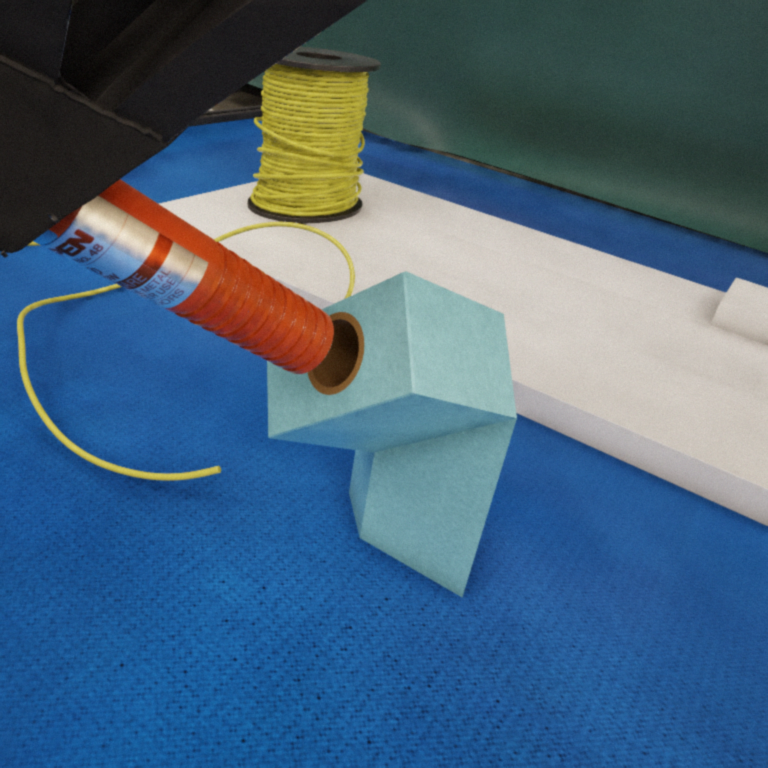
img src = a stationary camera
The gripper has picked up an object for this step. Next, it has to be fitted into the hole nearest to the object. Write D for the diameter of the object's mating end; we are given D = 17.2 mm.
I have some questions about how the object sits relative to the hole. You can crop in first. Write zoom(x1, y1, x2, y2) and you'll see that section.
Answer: zoom(70, 150, 500, 580)
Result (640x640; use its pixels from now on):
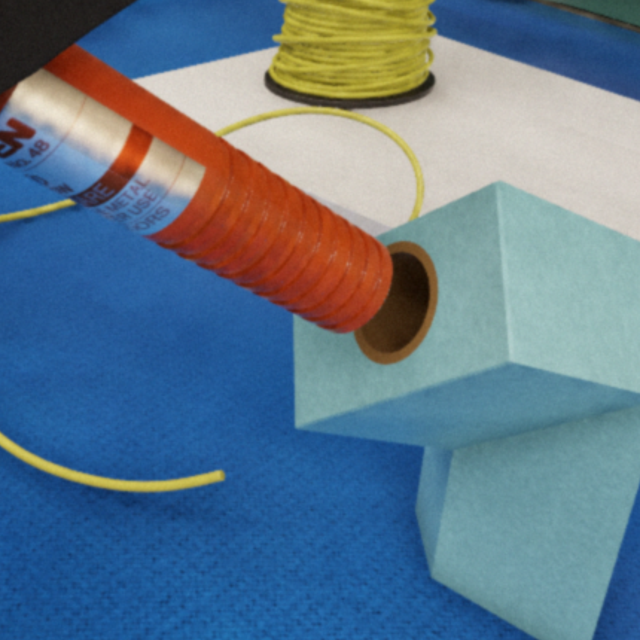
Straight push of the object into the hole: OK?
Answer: Not yet. Tilt the object's tail end 11° down in the image and 4° farther from the camera, pivoting on its leading end. Shift the object 0.8 mm down in the image and 2.4 mm farther from the camera. Then slide it straight in.
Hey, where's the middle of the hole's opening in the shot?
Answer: (393, 302)
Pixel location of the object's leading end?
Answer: (355, 287)
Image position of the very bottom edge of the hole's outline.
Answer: (379, 352)
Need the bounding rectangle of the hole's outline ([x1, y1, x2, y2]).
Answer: [358, 252, 429, 353]
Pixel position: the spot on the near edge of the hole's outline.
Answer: (427, 311)
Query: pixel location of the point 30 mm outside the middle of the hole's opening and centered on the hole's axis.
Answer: (248, 262)
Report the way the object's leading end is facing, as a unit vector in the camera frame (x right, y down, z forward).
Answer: [0.57, 0.33, 0.75]
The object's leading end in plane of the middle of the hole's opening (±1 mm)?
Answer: no
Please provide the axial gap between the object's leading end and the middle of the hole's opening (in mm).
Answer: 10.8 mm
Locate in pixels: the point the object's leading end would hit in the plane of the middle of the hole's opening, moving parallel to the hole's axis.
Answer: (403, 300)
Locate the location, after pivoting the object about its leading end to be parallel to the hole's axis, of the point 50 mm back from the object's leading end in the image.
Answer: (58, 205)
